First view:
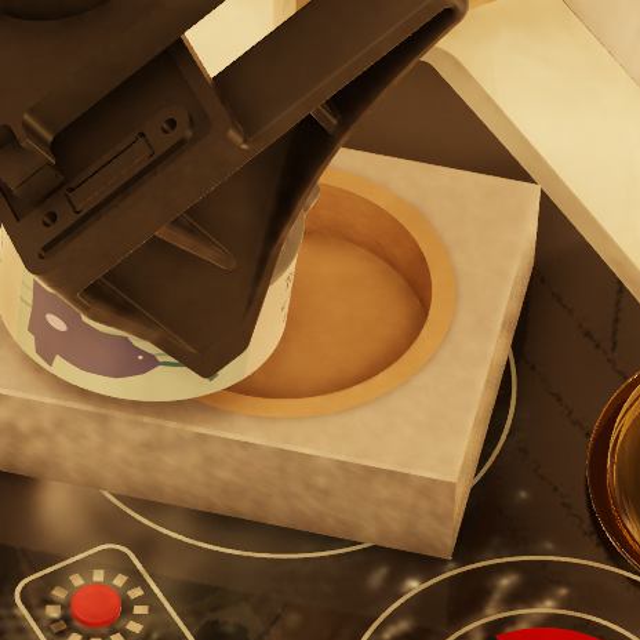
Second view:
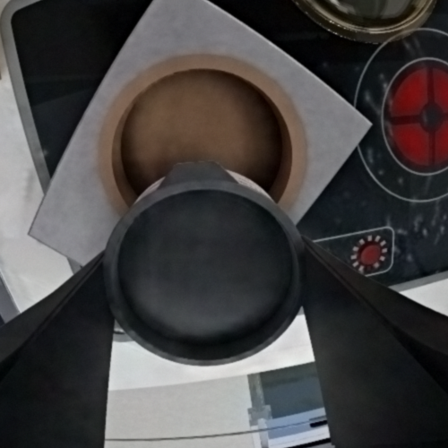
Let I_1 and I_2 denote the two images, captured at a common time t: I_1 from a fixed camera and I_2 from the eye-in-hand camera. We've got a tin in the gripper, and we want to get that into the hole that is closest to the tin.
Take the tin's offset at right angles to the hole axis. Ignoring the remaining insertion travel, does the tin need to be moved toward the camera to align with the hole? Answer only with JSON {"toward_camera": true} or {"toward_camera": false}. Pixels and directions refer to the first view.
{"toward_camera": false}
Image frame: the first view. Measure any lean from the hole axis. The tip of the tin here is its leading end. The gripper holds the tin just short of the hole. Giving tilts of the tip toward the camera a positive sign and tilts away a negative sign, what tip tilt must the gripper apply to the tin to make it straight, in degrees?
-2.8°
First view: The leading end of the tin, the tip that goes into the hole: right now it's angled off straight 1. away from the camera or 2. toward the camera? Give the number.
2
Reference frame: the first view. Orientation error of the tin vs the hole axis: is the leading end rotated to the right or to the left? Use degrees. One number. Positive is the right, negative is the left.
-6.2
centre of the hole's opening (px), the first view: (282, 286)
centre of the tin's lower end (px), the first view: (142, 296)
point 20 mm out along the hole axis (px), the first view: (283, 224)
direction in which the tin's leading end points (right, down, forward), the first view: [-0.17, 0.67, 0.73]
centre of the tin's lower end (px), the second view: (204, 251)
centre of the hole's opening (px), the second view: (202, 160)
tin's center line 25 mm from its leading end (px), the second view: (205, 279)
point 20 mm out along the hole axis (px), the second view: (203, 175)
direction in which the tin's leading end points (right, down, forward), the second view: [-0.02, -0.32, 0.95]
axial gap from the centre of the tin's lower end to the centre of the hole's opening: 8.6 mm
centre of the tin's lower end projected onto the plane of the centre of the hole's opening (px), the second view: (204, 241)
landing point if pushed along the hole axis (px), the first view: (142, 322)
